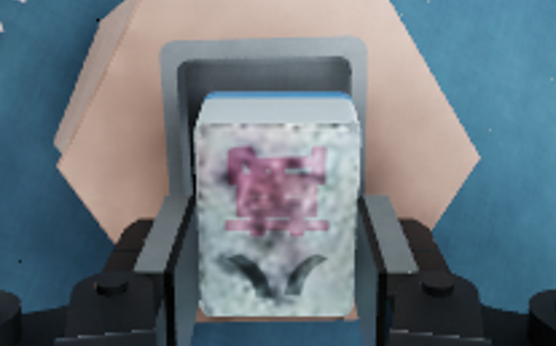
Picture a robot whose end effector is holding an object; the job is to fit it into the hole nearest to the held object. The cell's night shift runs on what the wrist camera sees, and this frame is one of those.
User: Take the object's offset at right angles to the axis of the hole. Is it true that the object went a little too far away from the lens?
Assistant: Yes

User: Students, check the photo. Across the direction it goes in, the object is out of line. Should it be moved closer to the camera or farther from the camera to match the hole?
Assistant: Closer

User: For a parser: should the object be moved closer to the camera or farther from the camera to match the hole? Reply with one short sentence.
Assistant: It should be moved closer to the camera.

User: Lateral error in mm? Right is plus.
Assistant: 3 mm

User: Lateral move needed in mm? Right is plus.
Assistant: -3 mm

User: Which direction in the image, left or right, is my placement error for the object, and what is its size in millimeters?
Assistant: Right, 3 mm

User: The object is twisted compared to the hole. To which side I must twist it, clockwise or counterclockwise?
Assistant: Counterclockwise
